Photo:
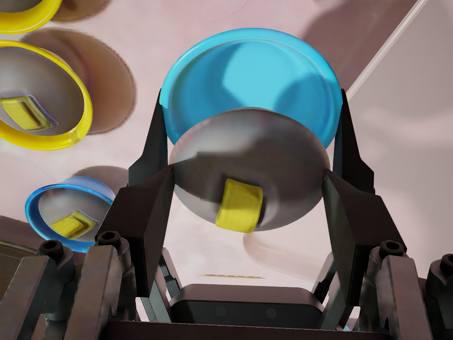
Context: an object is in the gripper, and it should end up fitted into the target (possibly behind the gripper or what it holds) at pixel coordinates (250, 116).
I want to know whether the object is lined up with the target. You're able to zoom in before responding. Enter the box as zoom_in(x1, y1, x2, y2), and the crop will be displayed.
zoom_in(130, 0, 400, 270)
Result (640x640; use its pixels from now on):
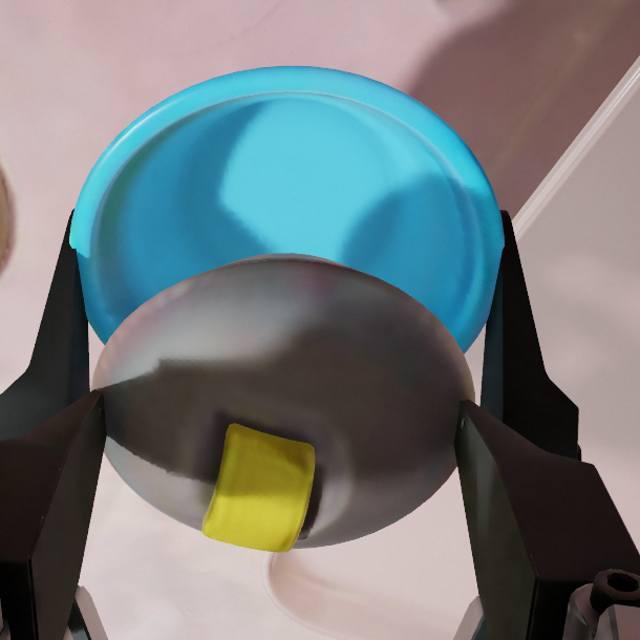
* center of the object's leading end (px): (285, 346)
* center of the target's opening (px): (286, 275)
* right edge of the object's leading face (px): (406, 349)
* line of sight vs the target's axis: 37°
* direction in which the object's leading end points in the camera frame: [0.06, -0.69, 0.72]
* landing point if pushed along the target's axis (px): (285, 314)
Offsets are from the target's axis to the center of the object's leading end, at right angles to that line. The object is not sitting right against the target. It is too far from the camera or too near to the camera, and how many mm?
Too far from the camera, by 8.9 mm.
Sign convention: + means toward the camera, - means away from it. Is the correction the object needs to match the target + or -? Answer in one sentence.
The correction is +.
